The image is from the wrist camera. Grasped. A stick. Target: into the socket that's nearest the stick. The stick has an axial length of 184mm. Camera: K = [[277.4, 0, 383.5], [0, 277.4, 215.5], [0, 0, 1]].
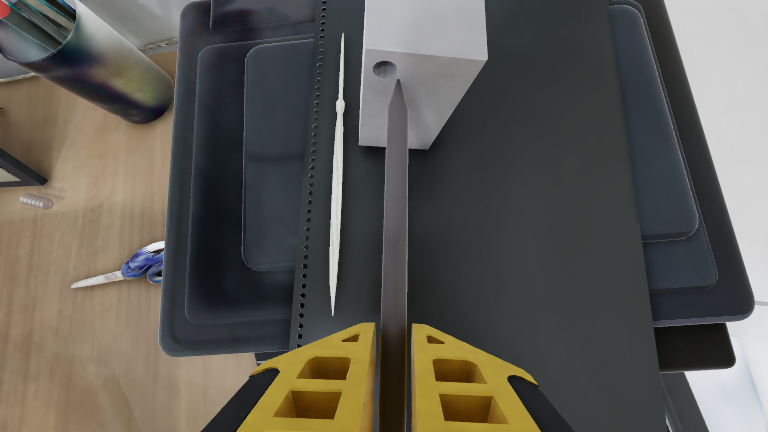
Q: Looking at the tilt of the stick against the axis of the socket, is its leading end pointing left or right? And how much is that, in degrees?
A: 1 degree right
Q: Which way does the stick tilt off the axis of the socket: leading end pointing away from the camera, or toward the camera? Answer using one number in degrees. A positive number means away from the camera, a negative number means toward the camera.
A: 4
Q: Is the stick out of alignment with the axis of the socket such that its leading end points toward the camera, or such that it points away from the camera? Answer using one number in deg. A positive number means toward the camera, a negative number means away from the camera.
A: -4
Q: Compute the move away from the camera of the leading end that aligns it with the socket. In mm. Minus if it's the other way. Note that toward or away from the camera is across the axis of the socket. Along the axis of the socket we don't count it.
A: -2.6
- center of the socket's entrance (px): (384, 69)
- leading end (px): (398, 78)
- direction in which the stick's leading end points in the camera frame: [0.03, -0.97, 0.24]
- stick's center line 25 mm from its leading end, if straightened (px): (397, 137)
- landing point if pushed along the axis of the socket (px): (398, 74)
